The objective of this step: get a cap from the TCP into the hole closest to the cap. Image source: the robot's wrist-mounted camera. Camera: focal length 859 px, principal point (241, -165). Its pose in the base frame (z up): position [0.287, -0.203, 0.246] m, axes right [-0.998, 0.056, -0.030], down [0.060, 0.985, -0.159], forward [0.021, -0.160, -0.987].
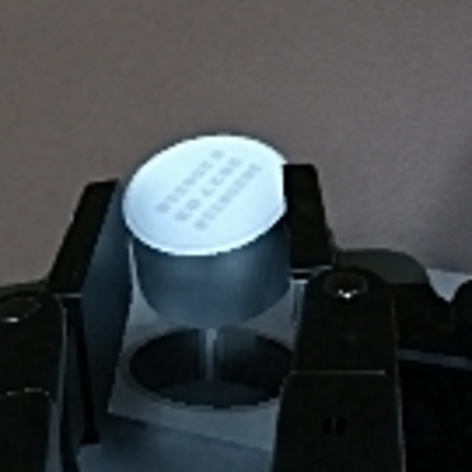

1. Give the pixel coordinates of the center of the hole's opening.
(216, 364)
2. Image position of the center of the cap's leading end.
(219, 259)
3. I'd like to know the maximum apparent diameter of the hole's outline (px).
173
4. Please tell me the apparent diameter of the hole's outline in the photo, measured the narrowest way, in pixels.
78
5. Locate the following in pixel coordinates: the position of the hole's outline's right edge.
(302, 367)
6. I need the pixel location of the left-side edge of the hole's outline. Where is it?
(129, 361)
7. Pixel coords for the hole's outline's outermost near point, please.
(214, 407)
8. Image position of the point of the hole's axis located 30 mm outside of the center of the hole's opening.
(223, 186)
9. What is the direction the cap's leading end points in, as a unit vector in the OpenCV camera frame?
[0.12, 0.95, 0.29]
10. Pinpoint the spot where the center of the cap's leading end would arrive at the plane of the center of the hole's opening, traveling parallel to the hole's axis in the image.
(215, 364)
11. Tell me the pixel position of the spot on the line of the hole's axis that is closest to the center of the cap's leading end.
(220, 259)
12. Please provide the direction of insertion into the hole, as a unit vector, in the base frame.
[0.09, 1.00, 0.00]
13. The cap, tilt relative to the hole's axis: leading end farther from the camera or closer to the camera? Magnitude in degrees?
26° farther
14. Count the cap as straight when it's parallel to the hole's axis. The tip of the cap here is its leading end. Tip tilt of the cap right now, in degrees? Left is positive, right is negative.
-9°
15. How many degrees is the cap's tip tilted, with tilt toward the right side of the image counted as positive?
9°
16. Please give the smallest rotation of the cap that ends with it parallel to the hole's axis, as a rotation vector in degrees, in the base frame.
[26, -2, -9]
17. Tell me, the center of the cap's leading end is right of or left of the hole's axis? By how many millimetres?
0.2 mm left
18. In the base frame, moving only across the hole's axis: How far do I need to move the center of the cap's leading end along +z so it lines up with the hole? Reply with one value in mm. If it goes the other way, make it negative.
-0.1
